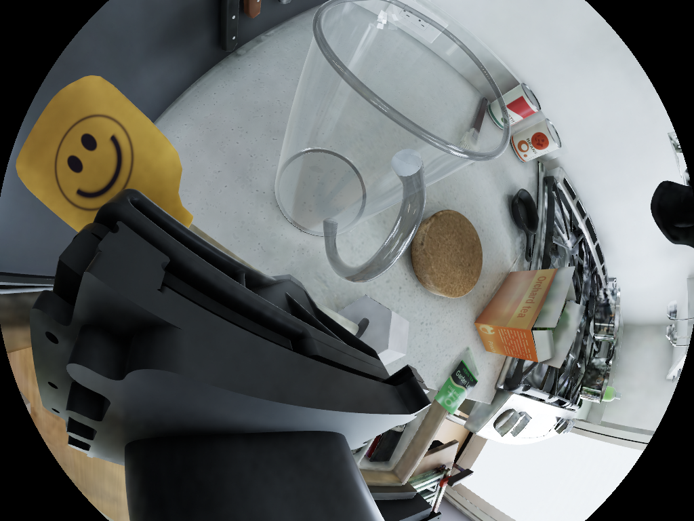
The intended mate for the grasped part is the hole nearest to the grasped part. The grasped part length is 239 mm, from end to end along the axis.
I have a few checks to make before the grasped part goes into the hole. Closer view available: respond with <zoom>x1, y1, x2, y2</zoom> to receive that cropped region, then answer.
<zoom>300, 290, 400, 390</zoom>
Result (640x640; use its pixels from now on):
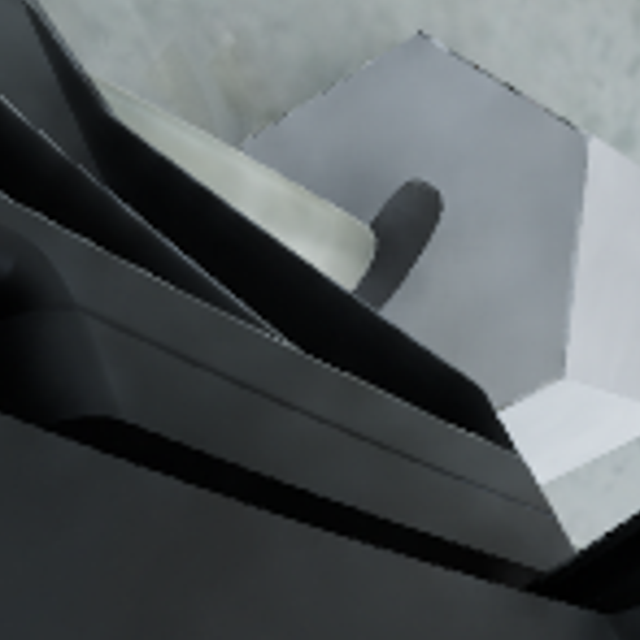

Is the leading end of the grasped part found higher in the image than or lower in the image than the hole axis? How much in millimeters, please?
7.0 mm lower

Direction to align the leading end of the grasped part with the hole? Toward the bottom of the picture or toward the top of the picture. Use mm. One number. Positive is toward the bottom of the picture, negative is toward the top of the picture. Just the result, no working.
-7.0

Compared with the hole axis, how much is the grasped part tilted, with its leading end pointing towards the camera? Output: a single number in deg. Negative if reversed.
-1

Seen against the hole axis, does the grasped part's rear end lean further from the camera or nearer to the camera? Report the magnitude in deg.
1° nearer

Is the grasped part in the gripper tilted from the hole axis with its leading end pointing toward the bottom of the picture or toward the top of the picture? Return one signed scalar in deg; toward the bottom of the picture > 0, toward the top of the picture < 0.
4

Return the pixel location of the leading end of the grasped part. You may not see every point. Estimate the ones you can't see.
[337, 287]

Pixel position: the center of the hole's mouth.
[387, 250]

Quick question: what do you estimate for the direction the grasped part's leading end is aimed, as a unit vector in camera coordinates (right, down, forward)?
[0.50, 0.49, 0.71]

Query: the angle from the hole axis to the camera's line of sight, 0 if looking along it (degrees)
33

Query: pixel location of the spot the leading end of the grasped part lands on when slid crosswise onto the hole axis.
[349, 234]

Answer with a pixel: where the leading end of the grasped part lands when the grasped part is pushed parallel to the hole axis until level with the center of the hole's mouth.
[376, 301]

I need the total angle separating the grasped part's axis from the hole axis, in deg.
4

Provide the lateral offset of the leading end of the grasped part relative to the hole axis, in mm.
7.1
